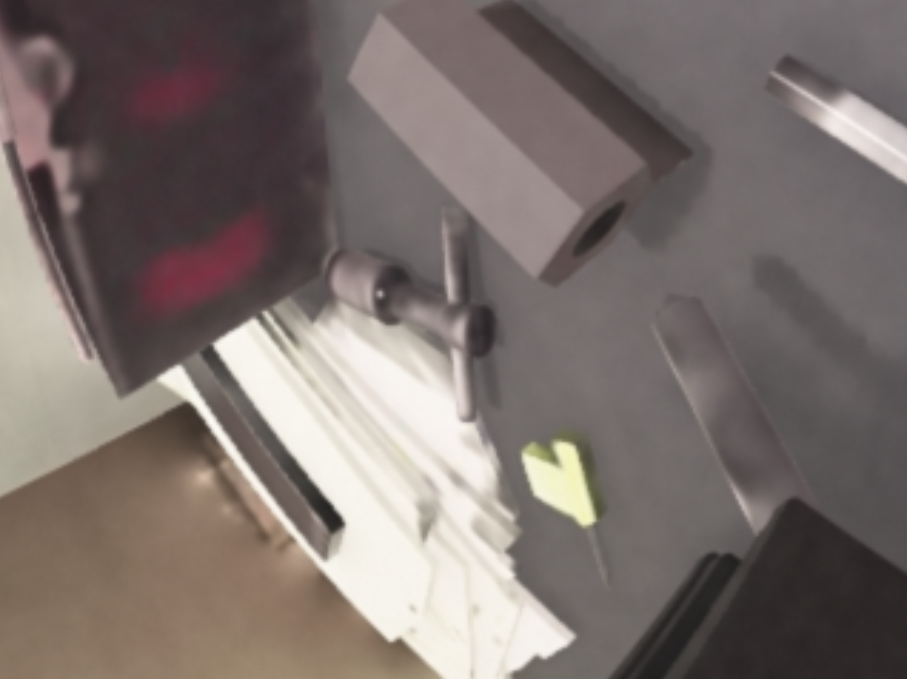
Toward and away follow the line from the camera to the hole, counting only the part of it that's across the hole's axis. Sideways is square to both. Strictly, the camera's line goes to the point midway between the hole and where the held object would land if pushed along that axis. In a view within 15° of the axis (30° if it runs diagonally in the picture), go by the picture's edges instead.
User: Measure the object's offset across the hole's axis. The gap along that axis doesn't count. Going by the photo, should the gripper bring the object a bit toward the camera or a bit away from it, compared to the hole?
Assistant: A bit away from the camera, 4 mm.
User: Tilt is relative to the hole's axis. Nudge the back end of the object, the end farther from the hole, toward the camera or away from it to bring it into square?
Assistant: Away from it
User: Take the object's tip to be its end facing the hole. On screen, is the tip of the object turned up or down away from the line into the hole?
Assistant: up
